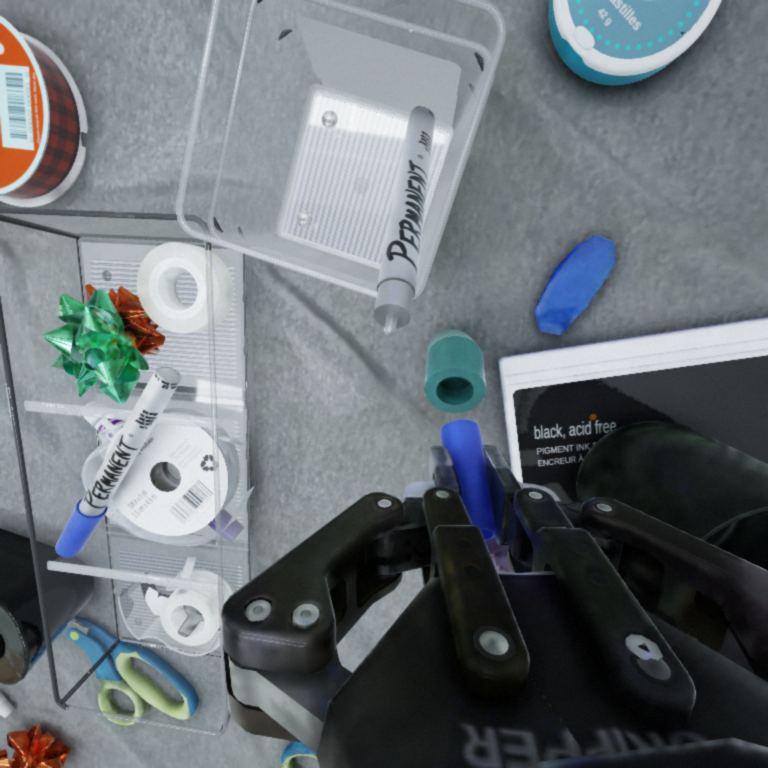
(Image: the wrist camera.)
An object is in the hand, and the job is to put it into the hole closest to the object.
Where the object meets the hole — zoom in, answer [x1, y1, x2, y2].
[360, 360, 610, 610]
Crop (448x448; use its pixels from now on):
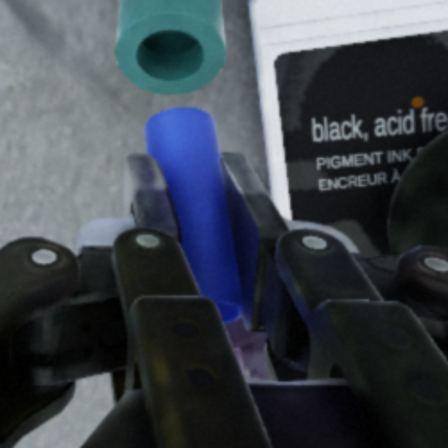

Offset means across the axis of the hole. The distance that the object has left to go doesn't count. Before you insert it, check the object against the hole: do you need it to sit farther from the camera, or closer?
Farther

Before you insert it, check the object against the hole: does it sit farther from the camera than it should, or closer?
Closer

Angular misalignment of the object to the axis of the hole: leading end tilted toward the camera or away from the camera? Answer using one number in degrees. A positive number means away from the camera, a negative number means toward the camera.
-11

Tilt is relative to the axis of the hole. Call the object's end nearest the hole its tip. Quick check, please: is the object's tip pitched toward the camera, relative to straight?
Yes

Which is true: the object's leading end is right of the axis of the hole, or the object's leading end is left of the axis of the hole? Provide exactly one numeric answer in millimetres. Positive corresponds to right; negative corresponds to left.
2

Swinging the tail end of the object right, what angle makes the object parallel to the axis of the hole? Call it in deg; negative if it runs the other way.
-7

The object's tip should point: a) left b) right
b

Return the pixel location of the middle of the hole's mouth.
[169, 56]

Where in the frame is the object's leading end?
[179, 126]

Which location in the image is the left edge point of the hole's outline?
[136, 56]

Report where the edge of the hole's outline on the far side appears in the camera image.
[170, 80]

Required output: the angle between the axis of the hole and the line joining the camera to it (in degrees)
41°

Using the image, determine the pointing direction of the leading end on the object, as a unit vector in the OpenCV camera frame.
[-0.01, -0.77, 0.63]

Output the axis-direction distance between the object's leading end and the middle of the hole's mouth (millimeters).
28 mm

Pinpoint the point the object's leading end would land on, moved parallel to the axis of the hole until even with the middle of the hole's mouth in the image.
[178, 50]
